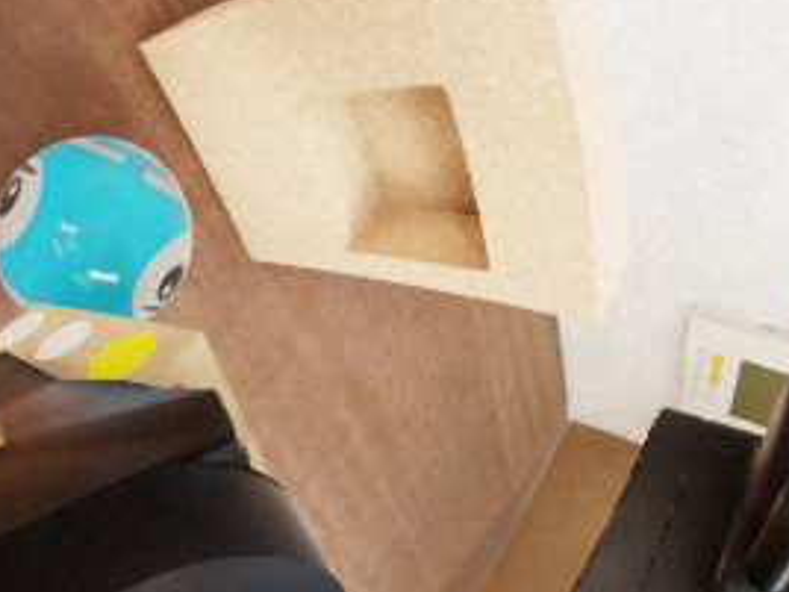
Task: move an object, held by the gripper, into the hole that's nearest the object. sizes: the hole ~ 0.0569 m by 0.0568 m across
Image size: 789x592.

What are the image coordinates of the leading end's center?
x=168, y=422
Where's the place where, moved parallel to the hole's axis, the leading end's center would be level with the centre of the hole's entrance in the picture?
x=417, y=174
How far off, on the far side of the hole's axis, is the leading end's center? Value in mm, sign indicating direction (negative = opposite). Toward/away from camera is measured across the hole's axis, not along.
-11
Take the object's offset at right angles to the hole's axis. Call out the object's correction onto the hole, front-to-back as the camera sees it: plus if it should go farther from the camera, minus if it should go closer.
+11 mm
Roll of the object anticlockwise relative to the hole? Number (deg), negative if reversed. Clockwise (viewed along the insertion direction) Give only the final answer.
0.7
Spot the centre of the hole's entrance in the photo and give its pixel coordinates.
x=386, y=180
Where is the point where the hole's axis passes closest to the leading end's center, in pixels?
x=144, y=414
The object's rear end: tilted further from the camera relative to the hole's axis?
No
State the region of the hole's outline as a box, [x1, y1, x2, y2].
[281, 84, 491, 273]
